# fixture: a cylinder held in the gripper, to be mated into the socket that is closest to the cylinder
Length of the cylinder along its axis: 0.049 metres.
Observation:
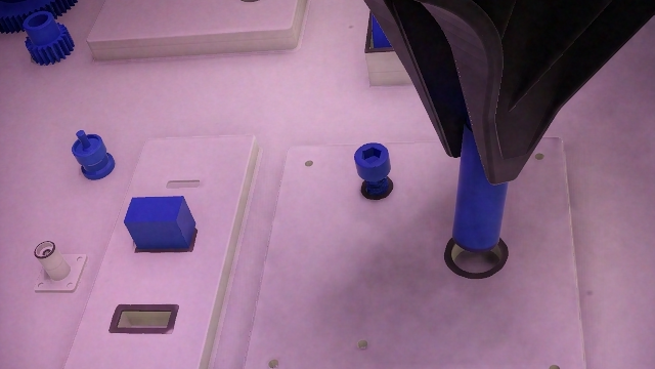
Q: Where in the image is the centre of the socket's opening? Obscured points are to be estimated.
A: (476, 253)

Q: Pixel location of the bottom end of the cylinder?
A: (475, 236)

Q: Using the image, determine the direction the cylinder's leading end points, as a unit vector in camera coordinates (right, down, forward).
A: [0.02, 0.75, 0.66]

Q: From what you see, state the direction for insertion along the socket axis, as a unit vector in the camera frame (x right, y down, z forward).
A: [0.17, 0.66, 0.73]

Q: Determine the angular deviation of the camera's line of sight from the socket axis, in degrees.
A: 37°

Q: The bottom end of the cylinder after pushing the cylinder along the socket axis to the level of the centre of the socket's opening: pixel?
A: (476, 253)

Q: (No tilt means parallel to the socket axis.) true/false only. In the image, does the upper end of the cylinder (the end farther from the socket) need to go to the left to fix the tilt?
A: true

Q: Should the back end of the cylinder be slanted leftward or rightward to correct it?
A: It should be slanted leftward.

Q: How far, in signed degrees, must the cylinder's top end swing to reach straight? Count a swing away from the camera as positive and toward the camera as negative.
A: -7°

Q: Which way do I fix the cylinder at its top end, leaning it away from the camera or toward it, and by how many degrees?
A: Toward the camera, 7°

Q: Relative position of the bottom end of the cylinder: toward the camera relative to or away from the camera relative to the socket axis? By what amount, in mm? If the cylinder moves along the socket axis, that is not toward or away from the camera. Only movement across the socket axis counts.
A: Toward, 0.2 mm
